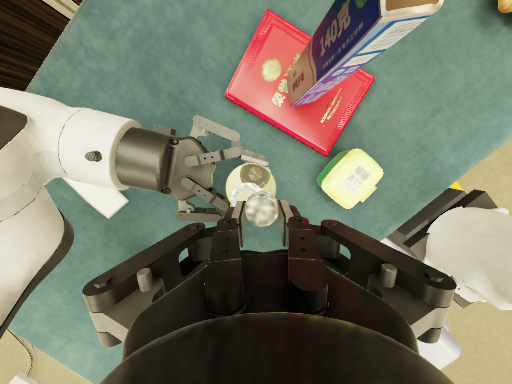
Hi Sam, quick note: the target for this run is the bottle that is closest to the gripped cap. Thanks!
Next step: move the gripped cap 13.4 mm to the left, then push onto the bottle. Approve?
Yes. It's already straight, so go ahead.
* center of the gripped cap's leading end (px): (261, 206)
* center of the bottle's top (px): (246, 202)
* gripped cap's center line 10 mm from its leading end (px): (261, 210)
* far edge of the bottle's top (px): (245, 215)
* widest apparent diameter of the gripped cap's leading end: 33 px
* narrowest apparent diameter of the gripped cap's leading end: 31 px
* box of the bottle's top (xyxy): [233, 188, 260, 215]
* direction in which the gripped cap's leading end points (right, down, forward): [0.02, -0.19, 0.98]

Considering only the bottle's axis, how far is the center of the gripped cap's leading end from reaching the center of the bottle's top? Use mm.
Can't tell exactly from this far: about 0 to 12 mm. A closer look would settle it.
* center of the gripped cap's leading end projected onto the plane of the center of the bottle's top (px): (261, 204)
